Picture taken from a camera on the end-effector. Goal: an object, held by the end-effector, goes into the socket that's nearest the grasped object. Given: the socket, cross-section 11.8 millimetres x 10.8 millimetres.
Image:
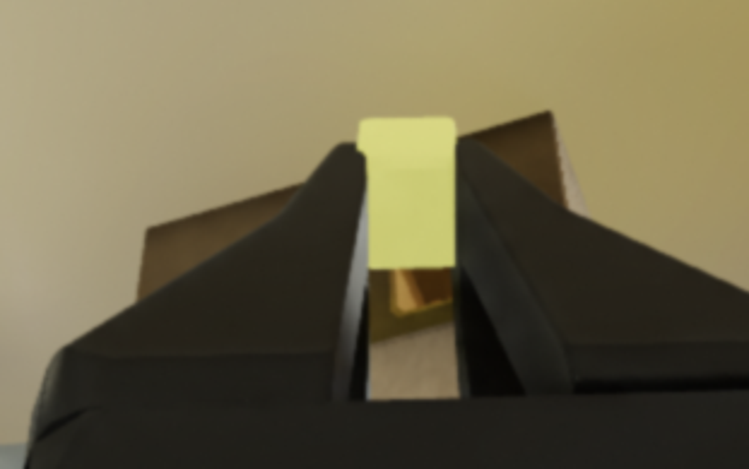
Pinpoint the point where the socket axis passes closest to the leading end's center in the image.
(426, 218)

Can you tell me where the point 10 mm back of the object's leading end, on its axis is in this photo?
(407, 169)

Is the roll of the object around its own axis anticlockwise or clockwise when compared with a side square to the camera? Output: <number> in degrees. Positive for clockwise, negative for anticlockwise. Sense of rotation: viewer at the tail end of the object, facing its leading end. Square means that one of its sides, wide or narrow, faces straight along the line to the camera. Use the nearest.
+3

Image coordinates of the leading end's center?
(411, 247)

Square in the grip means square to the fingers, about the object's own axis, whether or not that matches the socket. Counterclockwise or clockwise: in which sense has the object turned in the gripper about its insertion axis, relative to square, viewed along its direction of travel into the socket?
Clockwise

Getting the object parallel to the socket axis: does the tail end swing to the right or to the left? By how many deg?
Left, 16°

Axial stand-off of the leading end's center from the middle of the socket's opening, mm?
7 mm

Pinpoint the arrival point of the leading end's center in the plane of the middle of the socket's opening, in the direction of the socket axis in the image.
(432, 296)

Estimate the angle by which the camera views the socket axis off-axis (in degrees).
53°

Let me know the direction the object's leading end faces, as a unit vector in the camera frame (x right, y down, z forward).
[0.05, 0.87, 0.49]

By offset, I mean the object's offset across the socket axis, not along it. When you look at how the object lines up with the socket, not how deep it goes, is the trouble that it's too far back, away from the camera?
No

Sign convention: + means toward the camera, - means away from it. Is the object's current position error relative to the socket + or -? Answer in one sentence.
The error is +.

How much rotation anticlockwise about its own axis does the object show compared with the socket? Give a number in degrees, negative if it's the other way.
-3

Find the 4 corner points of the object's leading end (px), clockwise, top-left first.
(366, 222), (459, 221), (459, 272), (362, 274)

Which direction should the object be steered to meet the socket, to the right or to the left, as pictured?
It should be steered to the right.

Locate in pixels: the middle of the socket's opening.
(447, 266)

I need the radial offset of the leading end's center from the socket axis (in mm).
5 mm
